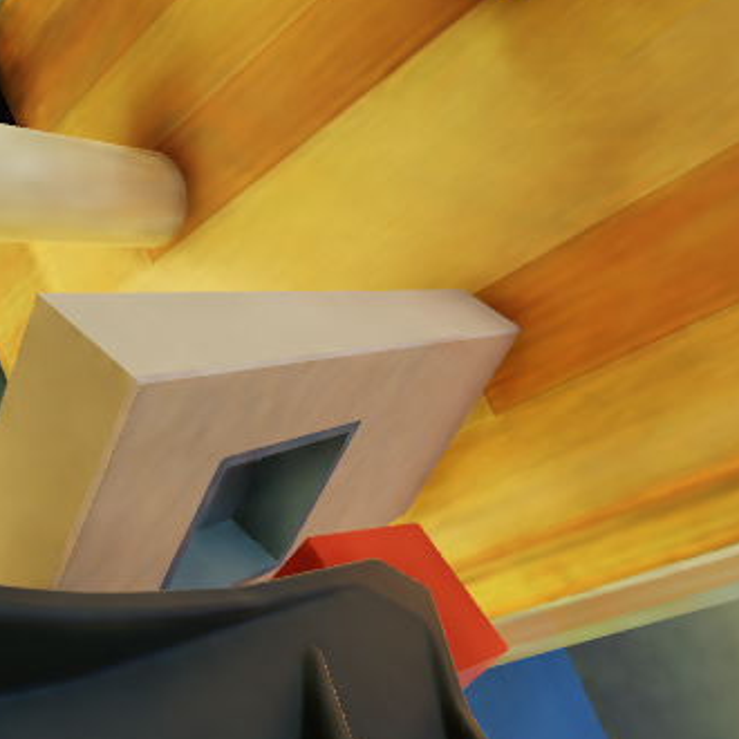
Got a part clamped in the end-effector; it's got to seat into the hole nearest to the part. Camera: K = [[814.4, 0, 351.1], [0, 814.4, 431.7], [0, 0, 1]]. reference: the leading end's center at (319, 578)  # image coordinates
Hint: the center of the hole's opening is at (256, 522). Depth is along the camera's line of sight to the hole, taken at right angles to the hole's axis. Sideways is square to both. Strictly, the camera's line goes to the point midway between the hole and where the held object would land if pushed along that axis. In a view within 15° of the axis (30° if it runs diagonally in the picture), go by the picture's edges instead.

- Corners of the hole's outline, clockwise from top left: (227, 467), (350, 431), (277, 561), (150, 623)
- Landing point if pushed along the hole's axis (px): (263, 528)

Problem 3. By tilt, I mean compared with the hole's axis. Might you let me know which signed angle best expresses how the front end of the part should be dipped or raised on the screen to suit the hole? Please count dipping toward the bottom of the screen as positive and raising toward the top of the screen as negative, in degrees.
+15°

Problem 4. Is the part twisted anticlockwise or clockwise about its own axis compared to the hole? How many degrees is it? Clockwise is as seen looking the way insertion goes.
Clockwise, 2°

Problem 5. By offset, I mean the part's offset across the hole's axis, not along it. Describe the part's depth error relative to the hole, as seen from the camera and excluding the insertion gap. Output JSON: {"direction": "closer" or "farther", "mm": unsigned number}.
{"direction": "farther", "mm": 4.8}

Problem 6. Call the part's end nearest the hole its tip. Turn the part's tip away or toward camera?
toward

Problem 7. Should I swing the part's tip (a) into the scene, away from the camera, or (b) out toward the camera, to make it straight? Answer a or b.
b
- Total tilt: 15°
